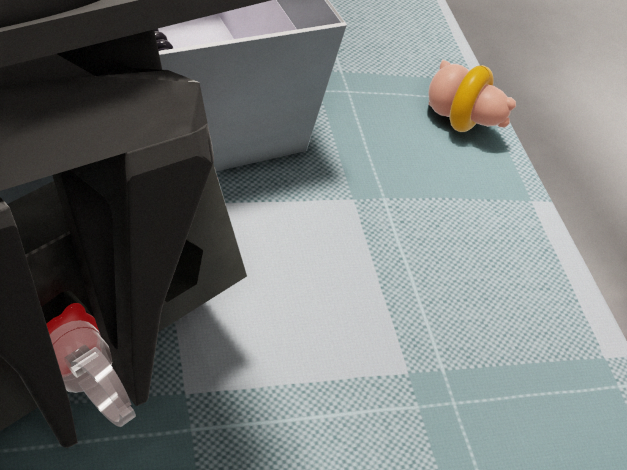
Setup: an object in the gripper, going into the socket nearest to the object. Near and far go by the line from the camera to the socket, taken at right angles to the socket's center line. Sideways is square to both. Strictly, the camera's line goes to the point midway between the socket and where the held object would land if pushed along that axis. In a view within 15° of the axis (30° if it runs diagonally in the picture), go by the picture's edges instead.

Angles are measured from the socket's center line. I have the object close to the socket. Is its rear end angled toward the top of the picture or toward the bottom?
Bottom

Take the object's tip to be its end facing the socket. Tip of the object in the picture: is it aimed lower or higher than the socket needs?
higher

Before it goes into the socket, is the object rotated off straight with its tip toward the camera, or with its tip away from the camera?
It's rotated with its tip toward the camera.
